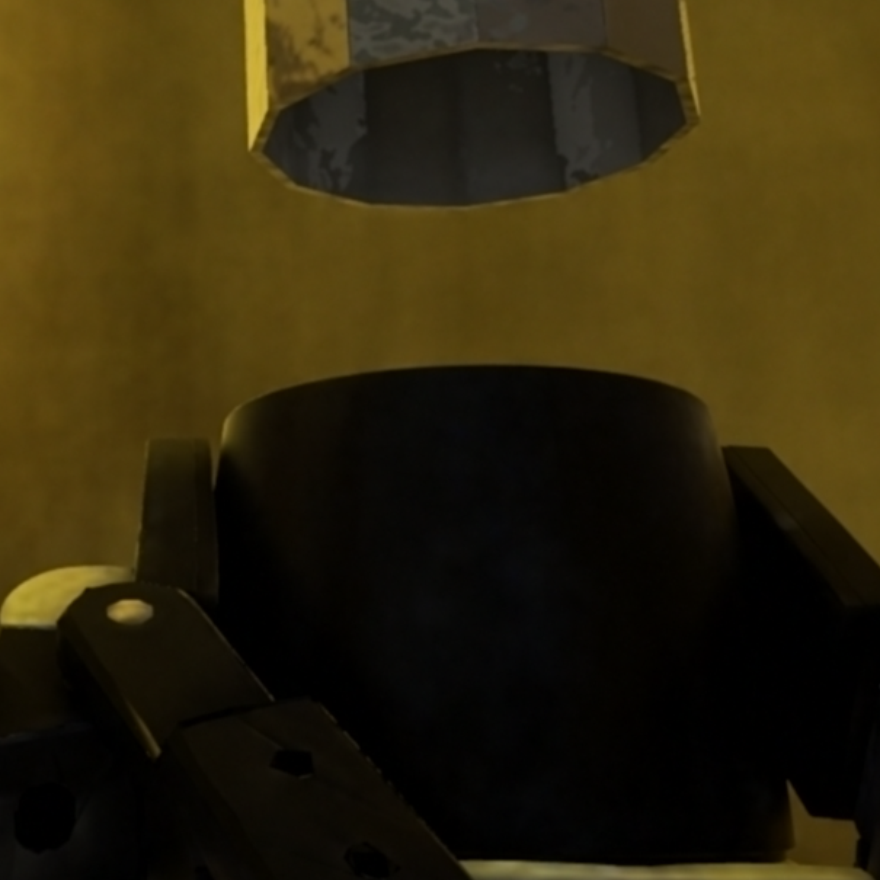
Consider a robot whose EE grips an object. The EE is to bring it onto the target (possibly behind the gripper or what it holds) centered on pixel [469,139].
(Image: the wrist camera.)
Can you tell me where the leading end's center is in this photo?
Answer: (460, 420)

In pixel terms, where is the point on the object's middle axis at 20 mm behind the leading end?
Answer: (470, 610)

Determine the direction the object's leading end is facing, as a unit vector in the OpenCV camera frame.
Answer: [0.01, -0.95, 0.32]

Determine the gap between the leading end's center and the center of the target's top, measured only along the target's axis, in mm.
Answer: 32.3

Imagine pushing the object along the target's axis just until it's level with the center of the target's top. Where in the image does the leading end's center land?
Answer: (440, 142)

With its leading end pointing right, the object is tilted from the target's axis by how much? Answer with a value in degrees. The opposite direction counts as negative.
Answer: +1

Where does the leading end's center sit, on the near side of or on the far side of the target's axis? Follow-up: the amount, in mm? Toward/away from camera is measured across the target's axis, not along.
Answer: 0.1 mm to the far side

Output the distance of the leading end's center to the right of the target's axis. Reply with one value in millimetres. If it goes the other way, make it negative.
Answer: -3.2

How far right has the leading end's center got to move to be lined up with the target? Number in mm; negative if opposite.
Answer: +3.2

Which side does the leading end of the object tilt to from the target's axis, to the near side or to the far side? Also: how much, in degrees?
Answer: 1 degree to the far side

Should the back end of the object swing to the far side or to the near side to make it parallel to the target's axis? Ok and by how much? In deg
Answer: 1 degree to the far side
